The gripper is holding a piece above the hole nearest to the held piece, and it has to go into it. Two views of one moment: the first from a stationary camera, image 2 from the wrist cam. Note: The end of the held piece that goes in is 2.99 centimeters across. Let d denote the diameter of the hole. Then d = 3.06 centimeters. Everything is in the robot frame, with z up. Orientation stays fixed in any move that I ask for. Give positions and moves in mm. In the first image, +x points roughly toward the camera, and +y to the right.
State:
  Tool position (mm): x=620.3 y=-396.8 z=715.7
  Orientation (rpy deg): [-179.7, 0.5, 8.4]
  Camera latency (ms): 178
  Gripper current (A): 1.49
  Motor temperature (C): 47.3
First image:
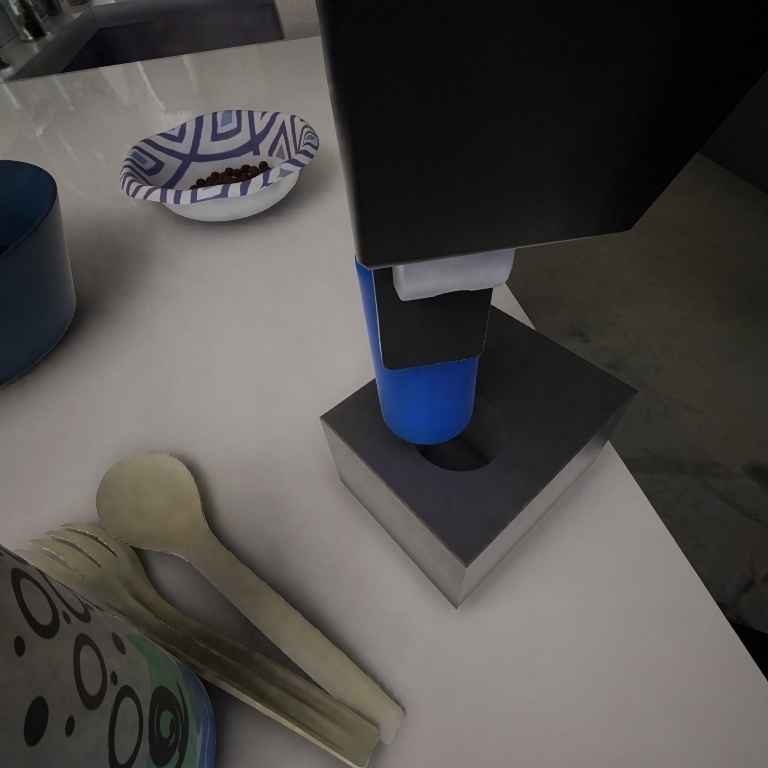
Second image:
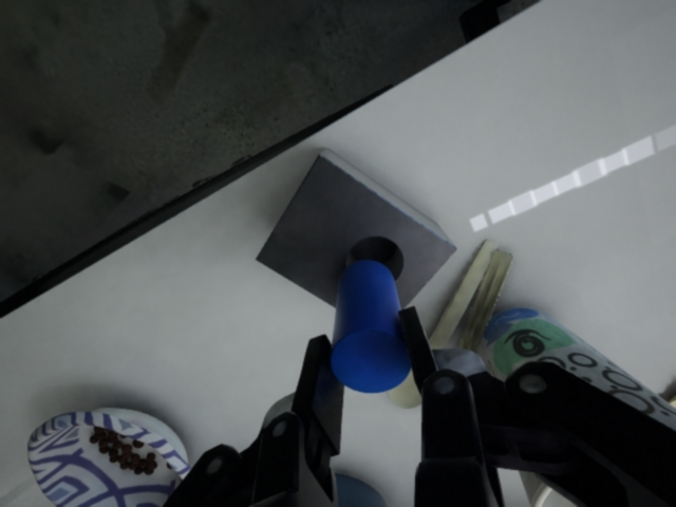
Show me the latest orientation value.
[-179.7, 0.5, 8.4]
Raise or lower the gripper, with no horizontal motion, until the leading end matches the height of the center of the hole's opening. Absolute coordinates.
x=620.3 y=-396.8 z=712.1
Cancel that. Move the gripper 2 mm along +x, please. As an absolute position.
x=622.3 y=-396.8 z=715.7
